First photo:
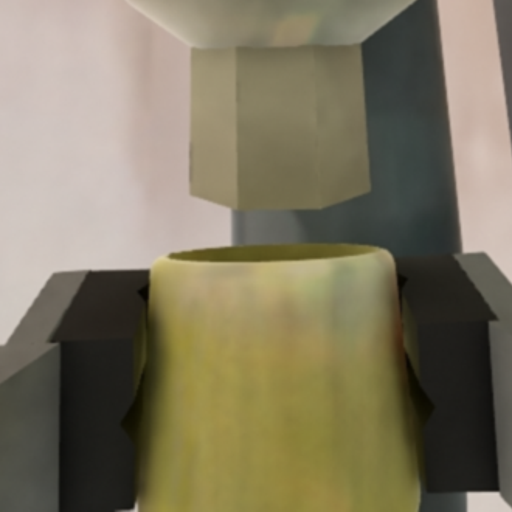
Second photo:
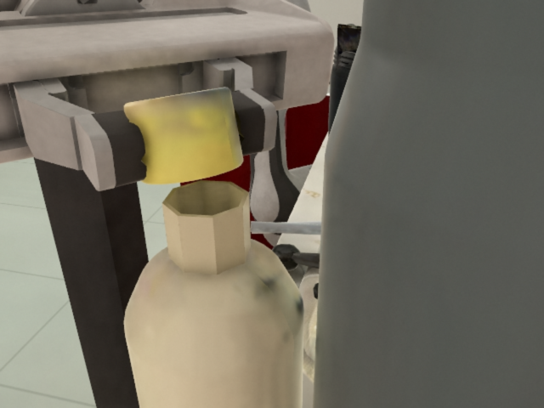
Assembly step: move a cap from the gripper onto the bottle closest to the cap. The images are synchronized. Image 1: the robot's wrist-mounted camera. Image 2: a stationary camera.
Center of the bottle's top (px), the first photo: (280,183)
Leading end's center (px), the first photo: (272,251)
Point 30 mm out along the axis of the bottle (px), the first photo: (287,413)
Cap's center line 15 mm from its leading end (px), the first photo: (276,389)
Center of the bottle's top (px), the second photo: (206,197)
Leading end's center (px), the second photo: (192,172)
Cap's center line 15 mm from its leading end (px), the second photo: (183,126)
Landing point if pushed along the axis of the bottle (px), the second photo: (194,192)
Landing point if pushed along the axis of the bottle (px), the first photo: (270,193)
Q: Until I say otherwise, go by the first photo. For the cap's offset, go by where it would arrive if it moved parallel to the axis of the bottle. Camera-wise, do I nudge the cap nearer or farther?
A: farther
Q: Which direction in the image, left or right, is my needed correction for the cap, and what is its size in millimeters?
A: Right, 1 mm
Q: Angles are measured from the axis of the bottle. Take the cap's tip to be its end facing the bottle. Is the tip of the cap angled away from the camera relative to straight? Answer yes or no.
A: yes
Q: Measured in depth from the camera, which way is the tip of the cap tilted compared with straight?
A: Away from the camera
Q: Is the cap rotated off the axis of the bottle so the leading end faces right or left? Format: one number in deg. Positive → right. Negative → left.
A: 0
